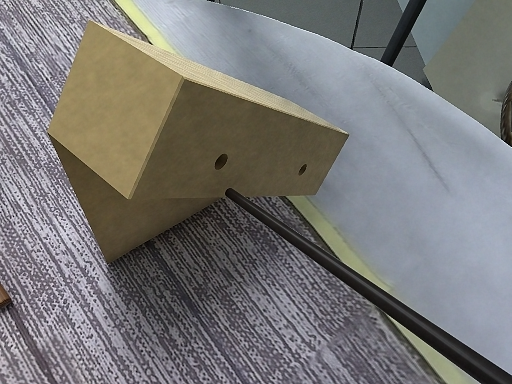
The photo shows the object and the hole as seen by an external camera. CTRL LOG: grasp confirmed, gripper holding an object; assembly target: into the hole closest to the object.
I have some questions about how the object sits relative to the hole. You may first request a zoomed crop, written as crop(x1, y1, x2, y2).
crop(190, 130, 300, 240)
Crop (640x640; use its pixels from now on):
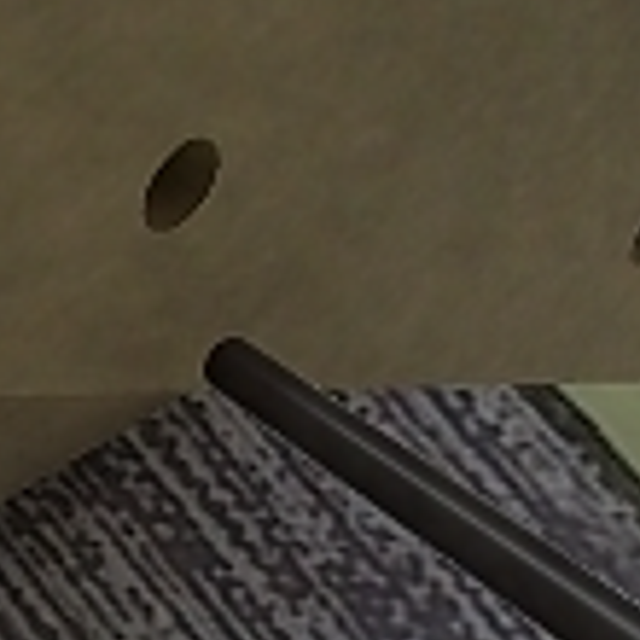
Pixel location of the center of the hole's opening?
[181, 184]
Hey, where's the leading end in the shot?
[217, 356]
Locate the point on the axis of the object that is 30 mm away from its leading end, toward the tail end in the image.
[591, 618]
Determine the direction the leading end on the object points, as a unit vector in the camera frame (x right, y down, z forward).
[-0.75, -0.51, 0.41]
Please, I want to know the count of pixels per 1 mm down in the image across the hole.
16.4
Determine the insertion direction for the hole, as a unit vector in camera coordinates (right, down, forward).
[-0.75, -0.52, 0.42]
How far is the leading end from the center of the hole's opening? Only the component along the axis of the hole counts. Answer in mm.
4.5 mm
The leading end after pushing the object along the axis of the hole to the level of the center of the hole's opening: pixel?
[167, 320]
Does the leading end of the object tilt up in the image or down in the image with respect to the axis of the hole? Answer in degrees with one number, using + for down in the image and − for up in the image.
+1
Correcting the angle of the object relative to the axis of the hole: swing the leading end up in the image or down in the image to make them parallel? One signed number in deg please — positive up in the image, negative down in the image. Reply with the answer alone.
+1
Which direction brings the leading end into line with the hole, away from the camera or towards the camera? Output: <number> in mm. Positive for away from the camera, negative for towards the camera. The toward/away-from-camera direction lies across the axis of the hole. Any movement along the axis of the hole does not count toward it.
-8.3
